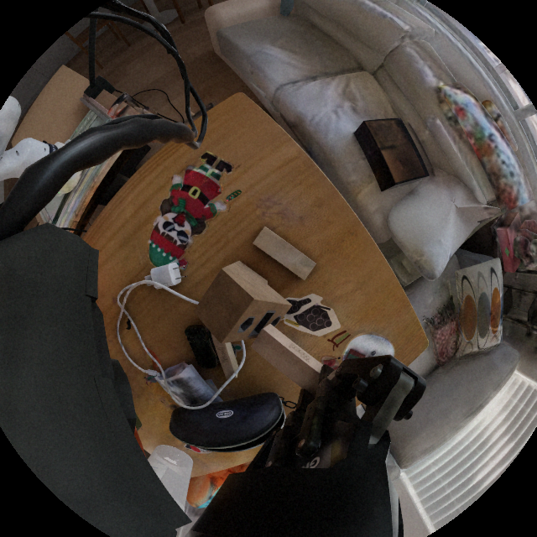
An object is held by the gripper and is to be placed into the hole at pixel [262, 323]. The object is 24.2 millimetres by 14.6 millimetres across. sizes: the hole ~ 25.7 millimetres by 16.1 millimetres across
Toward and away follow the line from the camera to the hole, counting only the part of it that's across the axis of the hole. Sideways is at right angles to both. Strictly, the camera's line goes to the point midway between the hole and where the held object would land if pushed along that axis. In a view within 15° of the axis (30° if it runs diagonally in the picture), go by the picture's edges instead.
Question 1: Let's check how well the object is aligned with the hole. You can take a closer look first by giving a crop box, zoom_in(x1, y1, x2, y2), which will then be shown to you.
zoom_in(220, 260, 360, 400)
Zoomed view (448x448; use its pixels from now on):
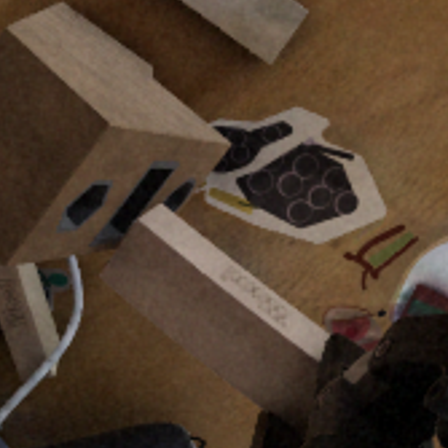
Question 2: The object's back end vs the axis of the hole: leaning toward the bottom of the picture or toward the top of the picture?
Up
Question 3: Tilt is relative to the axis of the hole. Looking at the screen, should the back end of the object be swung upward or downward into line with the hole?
downward
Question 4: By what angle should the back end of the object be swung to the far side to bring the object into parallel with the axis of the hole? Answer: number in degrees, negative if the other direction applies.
-7
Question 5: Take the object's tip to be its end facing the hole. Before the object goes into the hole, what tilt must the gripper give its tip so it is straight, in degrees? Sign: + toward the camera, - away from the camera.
-7°
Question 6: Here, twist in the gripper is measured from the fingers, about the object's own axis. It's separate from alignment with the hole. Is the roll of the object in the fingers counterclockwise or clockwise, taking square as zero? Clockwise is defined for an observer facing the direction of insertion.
Counterclockwise
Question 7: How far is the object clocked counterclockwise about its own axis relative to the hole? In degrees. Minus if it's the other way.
15
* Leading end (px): (129, 239)
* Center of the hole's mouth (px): (135, 203)
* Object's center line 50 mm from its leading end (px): (267, 350)
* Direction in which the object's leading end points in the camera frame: [-0.76, -0.56, 0.33]
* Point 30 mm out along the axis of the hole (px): (214, 275)
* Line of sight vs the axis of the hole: 72 degrees
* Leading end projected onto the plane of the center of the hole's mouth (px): (119, 230)
